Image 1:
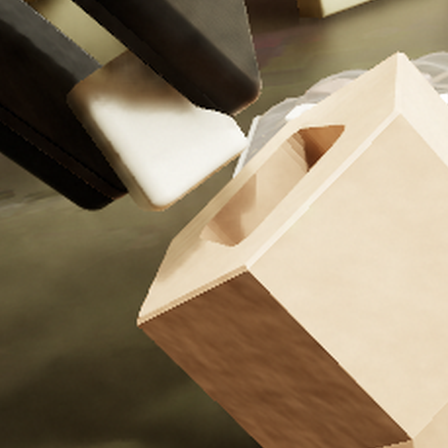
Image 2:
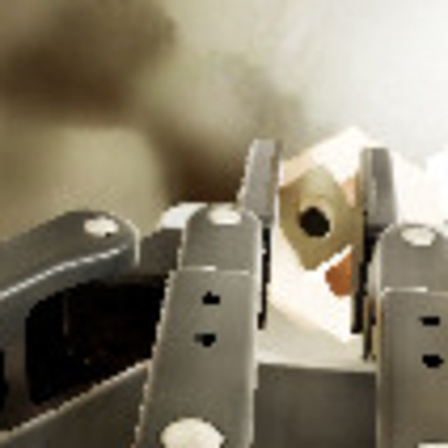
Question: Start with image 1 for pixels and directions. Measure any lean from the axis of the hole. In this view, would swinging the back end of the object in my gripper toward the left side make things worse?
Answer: No
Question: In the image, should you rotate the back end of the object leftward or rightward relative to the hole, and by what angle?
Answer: Leftward, 9°
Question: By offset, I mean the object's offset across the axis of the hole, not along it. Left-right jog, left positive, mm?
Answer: -6.3 mm
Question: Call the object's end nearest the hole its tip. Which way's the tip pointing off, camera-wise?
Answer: Toward the camera.
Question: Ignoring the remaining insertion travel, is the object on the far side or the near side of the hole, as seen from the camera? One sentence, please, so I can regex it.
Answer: It is on the far side.
